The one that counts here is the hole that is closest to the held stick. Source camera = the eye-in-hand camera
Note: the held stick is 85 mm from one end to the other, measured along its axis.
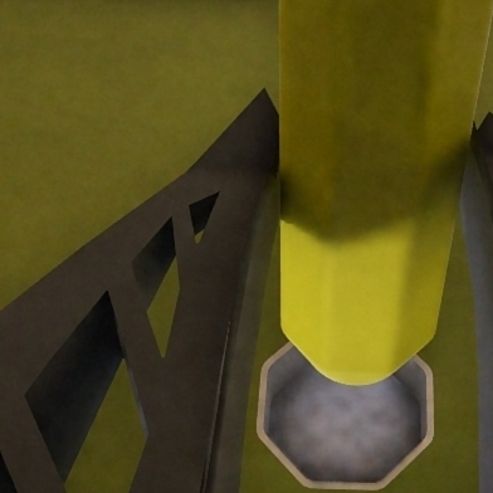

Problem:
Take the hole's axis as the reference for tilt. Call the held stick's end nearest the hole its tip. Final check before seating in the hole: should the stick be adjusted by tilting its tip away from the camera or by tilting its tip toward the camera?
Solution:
It should be adjusted by tilting its tip 8° away from the camera.
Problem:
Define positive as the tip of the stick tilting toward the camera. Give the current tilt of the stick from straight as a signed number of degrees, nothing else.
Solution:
8
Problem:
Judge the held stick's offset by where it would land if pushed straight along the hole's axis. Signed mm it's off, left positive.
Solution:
-0.8 mm
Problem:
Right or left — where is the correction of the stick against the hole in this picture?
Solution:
Left
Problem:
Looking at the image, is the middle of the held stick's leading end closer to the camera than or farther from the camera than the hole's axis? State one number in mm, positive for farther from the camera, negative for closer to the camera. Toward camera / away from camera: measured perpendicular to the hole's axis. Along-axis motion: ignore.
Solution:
-0.2
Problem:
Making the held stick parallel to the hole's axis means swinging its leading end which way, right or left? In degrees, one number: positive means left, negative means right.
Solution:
-1
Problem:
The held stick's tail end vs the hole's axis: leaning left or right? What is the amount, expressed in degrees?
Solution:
right, 1 deg
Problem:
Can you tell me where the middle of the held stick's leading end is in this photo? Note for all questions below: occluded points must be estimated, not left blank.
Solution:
(355, 340)
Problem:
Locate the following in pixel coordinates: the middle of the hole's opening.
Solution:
(346, 401)
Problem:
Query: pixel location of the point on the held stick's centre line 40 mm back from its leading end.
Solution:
(376, 98)
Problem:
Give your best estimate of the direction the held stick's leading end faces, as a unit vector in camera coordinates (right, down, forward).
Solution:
[-0.06, 0.69, 0.72]
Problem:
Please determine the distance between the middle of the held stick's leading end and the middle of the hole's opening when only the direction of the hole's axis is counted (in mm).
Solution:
19.5 mm
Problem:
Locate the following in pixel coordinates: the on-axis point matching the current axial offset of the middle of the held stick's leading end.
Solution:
(349, 338)
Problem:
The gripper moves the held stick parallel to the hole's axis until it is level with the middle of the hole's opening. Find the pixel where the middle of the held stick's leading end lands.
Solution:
(352, 403)
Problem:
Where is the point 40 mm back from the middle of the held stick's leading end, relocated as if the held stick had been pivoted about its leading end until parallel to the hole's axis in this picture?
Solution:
(367, 144)
